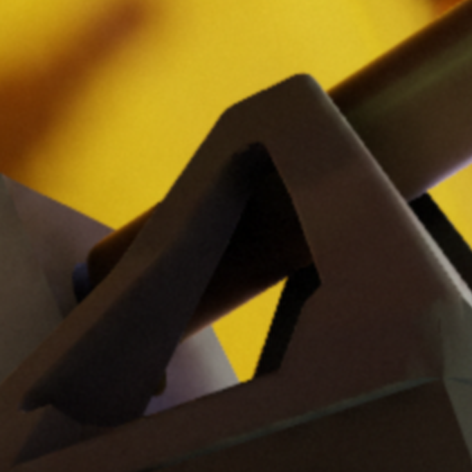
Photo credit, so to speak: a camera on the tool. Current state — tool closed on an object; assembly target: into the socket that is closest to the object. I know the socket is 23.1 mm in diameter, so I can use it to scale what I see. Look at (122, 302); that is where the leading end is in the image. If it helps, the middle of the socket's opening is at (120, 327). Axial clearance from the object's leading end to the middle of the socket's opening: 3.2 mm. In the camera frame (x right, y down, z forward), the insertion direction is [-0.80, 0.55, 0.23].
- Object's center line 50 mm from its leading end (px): (412, 116)
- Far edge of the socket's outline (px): (140, 313)
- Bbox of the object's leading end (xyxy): [82, 248, 161, 359]
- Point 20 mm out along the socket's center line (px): (229, 256)
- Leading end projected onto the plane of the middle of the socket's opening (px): (105, 314)
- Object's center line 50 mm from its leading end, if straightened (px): (411, 113)

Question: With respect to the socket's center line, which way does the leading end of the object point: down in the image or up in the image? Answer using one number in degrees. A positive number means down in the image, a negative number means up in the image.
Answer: -0.6

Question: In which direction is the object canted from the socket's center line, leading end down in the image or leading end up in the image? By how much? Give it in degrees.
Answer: Up, 0.6 deg

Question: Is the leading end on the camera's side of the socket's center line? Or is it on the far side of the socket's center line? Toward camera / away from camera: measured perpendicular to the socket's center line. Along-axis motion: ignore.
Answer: Camera's side

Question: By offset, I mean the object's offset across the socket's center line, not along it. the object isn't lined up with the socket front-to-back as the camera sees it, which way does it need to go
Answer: back, away from the camera

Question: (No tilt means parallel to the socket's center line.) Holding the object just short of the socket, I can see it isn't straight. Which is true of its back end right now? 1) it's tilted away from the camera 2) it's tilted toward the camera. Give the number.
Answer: 2

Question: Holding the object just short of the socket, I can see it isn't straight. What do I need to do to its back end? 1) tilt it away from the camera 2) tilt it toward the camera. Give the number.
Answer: 1
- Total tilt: 2.1 deg
